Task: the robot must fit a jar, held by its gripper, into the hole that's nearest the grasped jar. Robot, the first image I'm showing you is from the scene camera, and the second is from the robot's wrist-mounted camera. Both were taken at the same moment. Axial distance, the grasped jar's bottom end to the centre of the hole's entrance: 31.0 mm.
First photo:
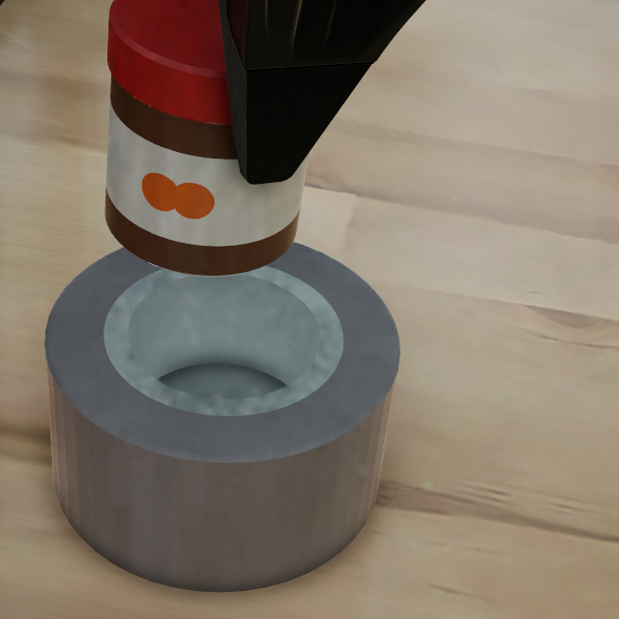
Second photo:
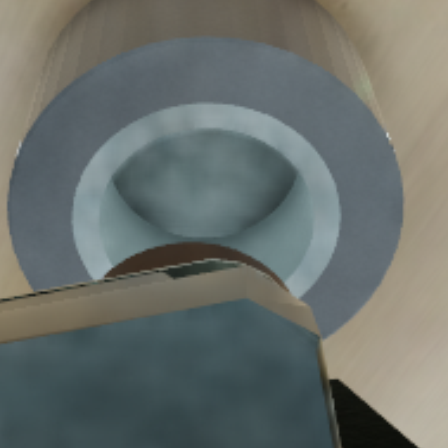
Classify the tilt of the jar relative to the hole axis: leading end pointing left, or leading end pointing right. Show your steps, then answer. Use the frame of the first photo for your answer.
Leading end at (201, 223)
30 mm back along its center line: (212, 110)
If it were straight, that would be at (204, 110)
The difference has a component of 8.1 px right
At about 4.66 px/mm, that's 8.1 / 4.66 = 1.7 mm
Its back end leans asin(1.7 / 30) = 3° that way, so its leading end points left
=> Left
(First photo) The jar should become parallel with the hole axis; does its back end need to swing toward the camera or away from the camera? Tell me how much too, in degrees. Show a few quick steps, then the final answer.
Leading end at (201, 223)
30 mm back along its center line: (212, 110)
If it were straight, that would be at (204, 110)
The difference has a component of 0.2 px away from the camera
At about 2.41 px/mm, that's 0.2 / 2.41 = 0.1 mm
Its back end leans asin(0.1 / 30) = 0° that way
=> 0°
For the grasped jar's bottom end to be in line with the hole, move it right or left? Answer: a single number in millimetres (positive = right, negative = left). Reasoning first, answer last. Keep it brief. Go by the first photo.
Leading end at (201, 223), hole at (224, 332)
Gap along the axis ≈ 31.0 mm
Pushed straight in, it lands at (197, 325)
Its miss has a component of 27.1 px left
Scale that way ≈ 4.1 px/mm
Offset = 27.1 / 4.1 = 6.6 mm
=> 6.6
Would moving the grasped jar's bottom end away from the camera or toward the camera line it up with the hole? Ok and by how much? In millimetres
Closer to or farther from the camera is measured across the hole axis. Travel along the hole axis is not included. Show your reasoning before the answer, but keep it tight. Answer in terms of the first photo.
The first photo: leading end at (201, 223), hole at (224, 332)
The second photo: leading end at (189, 334), hole at (206, 225)
Let g be the gap along the axis, d the offset away from the first photo's camera, and s the offset to the right in the first photo
s ≈ -6.6 mm
In the first photo it looks 24.8 mm out along the axis: 0.76 g + 0.65 d + 0.01 s = 24.8
In the second photo it looks -4.1 mm across the axis (right is positive): -0.95 d + 0.31 s = -4.1
Solving: g = 30.9 mm, d = 2.2 mm
=> Toward, 2.2 mm
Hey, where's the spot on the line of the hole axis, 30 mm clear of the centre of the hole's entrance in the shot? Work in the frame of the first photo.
(229, 233)
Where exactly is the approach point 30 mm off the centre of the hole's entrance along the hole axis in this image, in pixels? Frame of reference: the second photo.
(209, 307)
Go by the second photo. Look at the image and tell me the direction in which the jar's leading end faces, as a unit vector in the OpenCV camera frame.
[-0.04, -0.51, 0.86]
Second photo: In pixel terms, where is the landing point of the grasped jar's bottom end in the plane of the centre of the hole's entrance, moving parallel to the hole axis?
(189, 247)
